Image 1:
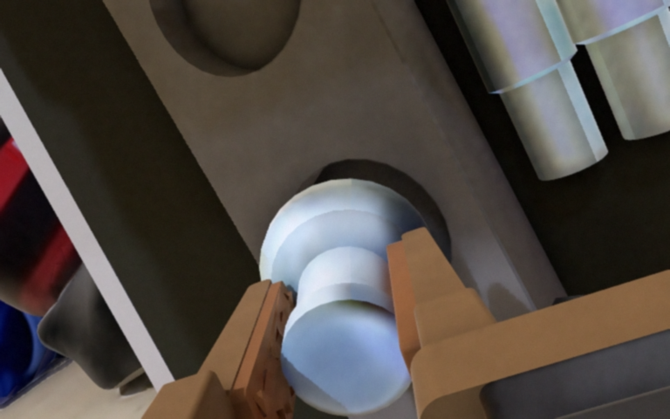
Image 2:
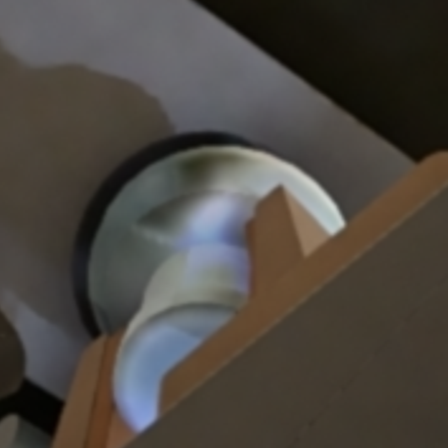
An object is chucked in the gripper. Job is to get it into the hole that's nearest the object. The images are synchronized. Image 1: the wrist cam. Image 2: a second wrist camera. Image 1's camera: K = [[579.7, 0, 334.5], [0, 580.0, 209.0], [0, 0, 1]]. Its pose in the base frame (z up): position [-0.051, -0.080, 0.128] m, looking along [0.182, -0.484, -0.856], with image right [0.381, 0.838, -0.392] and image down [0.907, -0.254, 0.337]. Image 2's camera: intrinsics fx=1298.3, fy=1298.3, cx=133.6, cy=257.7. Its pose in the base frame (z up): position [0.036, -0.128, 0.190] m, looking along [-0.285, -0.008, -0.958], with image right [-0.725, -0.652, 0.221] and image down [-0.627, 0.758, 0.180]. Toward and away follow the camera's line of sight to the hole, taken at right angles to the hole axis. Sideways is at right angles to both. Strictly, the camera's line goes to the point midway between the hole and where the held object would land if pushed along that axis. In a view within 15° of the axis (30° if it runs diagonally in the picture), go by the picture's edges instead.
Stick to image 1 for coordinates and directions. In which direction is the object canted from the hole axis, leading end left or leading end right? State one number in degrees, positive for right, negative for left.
-17

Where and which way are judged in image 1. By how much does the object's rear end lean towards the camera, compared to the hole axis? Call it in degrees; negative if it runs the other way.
15
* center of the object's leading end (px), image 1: [348, 261]
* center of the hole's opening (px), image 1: [364, 243]
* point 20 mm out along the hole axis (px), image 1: [325, 286]
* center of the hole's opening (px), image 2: [203, 264]
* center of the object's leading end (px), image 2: [222, 273]
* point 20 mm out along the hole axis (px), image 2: [249, 295]
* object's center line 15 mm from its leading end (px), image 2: [215, 319]
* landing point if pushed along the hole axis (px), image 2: [204, 261]
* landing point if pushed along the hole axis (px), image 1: [363, 244]
